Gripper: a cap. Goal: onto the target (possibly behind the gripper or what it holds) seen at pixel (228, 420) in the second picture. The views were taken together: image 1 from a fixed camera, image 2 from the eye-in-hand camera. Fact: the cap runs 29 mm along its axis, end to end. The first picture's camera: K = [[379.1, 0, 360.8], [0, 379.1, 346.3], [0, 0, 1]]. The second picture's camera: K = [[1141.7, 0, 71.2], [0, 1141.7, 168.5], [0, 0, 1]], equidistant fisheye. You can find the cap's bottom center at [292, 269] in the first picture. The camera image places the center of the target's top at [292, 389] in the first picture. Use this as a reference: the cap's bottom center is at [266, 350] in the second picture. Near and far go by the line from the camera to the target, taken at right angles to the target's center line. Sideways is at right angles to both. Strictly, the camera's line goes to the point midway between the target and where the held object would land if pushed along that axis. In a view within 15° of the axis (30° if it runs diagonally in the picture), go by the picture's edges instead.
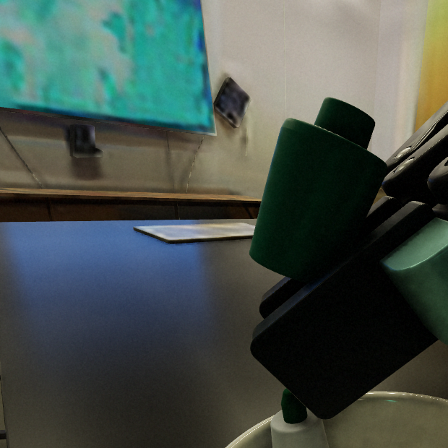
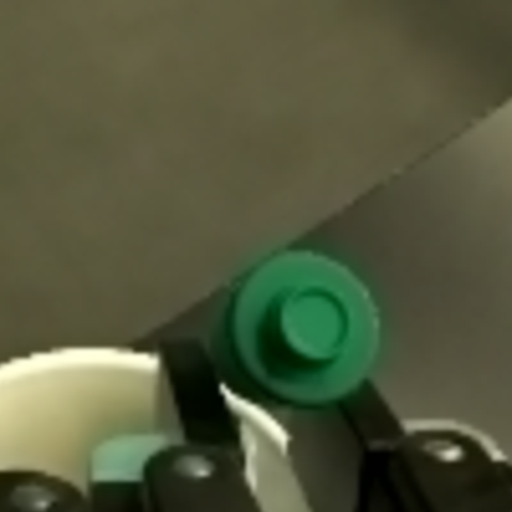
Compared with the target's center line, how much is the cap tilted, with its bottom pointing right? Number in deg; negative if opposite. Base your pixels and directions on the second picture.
-8
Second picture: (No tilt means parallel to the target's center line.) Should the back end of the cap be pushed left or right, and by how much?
Left, 8°
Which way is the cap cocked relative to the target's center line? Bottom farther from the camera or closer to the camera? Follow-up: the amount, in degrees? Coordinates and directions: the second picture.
17° farther
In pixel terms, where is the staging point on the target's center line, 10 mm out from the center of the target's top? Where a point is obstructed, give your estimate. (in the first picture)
[291, 346]
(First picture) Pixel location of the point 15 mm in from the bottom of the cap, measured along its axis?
[319, 190]
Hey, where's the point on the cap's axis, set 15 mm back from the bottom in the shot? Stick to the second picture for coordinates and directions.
[290, 333]
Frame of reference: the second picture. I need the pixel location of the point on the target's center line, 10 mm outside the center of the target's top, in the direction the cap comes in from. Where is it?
[238, 394]
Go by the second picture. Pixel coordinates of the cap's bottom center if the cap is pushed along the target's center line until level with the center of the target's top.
[240, 421]
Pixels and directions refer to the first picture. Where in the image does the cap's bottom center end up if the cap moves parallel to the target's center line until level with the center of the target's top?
[293, 384]
